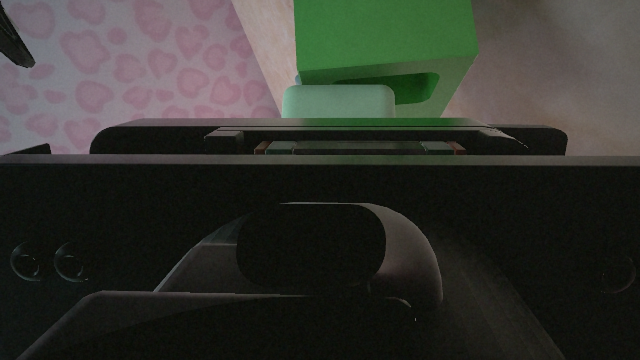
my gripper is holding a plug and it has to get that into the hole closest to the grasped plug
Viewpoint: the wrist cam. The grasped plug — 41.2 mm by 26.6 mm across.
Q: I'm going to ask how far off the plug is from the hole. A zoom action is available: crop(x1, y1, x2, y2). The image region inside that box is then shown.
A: crop(170, 0, 490, 320)
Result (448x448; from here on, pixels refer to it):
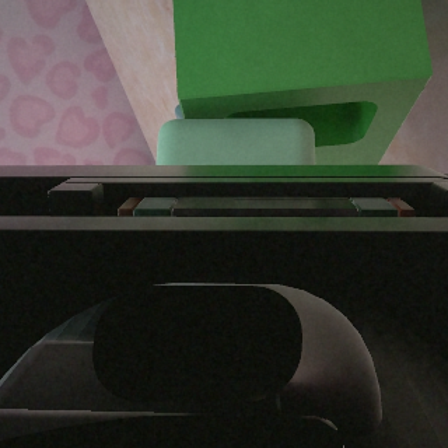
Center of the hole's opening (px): [296, 129]
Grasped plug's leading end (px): [235, 140]
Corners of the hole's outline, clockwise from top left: [220, 113], [382, 99], [361, 143], [225, 154]
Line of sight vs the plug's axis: 59°
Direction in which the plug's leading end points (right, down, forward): [0.03, -0.94, 0.33]
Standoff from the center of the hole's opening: 3.8 mm
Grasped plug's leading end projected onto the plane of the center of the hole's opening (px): [234, 128]
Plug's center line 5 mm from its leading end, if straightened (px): [237, 157]
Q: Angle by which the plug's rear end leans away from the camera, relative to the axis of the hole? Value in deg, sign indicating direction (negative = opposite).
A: -7
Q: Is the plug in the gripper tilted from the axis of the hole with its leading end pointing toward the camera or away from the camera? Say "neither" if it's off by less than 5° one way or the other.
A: Away
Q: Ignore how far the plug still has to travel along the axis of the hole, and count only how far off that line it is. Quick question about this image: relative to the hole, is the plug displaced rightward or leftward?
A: It's displaced leftward.
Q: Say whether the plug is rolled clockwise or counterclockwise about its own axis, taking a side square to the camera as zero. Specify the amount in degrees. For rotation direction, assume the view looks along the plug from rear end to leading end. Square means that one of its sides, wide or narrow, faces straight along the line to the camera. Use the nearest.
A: Counterclockwise, 1°
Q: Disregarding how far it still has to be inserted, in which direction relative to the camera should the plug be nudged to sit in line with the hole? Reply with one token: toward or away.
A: away
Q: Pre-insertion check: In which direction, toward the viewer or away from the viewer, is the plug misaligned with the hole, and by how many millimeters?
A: Toward the viewer, 5.5 mm
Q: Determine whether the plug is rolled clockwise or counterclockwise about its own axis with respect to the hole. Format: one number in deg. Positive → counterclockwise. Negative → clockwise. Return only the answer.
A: -1
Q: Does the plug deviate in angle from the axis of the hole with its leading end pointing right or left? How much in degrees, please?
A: Right, 4°
